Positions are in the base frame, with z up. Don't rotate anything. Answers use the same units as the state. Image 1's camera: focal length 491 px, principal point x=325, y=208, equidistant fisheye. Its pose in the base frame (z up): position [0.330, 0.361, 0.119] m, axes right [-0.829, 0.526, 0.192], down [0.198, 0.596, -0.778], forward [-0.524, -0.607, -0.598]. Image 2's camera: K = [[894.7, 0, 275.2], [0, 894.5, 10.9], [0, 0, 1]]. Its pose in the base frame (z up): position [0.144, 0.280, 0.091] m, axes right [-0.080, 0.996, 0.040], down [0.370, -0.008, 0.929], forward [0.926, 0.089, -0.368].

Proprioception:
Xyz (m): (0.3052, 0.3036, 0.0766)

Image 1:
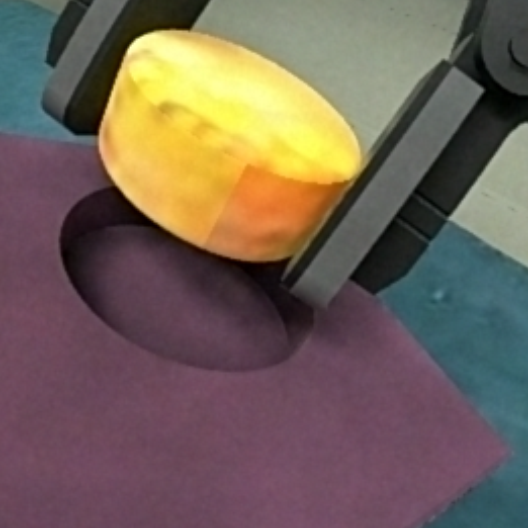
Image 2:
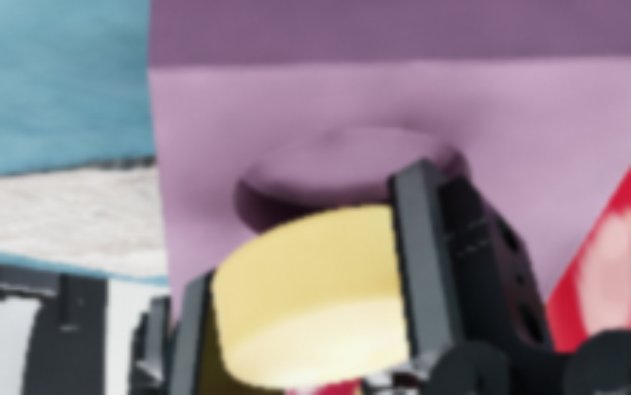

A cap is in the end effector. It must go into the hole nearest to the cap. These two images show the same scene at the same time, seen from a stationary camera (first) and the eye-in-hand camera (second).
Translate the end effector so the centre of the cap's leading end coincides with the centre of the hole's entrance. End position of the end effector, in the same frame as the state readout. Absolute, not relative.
(0.3108, 0.3107, 0.0654)
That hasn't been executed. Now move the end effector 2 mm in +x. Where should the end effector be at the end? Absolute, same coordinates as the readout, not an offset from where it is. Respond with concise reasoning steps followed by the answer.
Now at (0.3052, 0.3036, 0.0766)
Move by (0.0020, 0.0000, 0.0000)
x: 0.3052 + 0.0020 = 0.3072
y: 0.3036 + 0.0000 = 0.3036
z: 0.0766 + 0.0000 = 0.0766
So: (0.3072, 0.3036, 0.0766)
